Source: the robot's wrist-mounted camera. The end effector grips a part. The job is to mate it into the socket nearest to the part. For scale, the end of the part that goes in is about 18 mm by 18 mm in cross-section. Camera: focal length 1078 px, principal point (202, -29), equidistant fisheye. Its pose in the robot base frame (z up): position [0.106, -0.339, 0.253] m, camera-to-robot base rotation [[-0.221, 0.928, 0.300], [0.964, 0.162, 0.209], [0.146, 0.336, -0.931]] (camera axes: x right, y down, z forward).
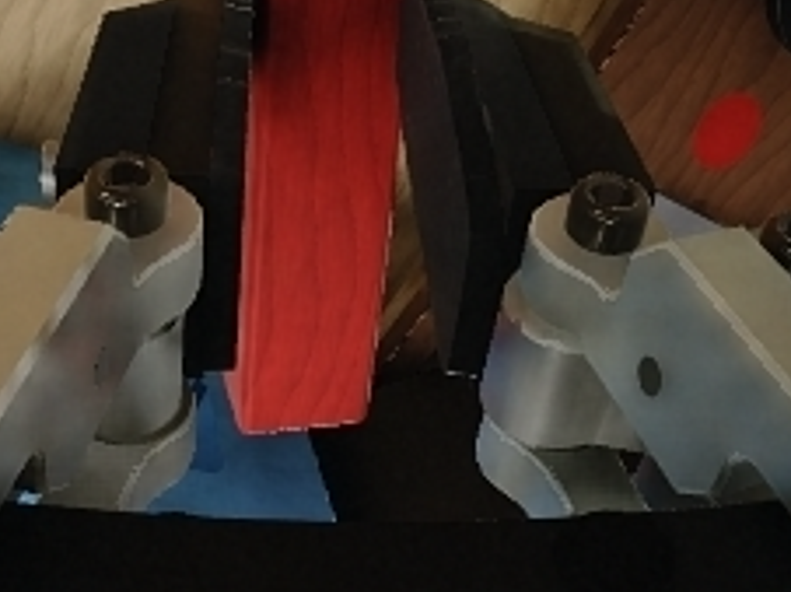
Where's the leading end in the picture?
(290, 395)
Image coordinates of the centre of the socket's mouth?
(148, 412)
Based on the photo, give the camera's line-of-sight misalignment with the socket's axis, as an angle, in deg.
52°
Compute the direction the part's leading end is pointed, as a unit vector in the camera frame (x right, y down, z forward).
[-0.03, 0.96, 0.27]
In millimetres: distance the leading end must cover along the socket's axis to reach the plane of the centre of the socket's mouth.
11 mm
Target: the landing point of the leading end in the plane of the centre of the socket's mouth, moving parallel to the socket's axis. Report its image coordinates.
(259, 450)
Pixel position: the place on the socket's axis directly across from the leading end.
(176, 355)
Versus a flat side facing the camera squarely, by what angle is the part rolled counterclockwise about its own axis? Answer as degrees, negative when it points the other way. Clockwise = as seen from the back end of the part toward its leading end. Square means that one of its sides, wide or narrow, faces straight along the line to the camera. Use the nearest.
16
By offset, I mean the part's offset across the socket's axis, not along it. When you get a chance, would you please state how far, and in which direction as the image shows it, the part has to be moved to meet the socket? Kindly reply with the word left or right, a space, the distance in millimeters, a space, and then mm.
left 17 mm
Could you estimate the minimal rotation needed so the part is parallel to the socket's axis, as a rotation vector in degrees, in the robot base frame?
[1, 4, -19]
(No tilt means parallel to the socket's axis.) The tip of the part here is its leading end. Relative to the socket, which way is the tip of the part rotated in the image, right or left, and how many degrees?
Right, 19 degrees
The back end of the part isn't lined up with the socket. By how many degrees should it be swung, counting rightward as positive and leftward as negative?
+19°
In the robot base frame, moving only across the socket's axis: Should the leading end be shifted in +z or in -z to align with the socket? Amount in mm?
-z, 4 mm
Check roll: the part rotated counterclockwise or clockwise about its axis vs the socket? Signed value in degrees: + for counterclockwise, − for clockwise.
1
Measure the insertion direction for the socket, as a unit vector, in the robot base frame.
[0.99, -0.15, 0.00]
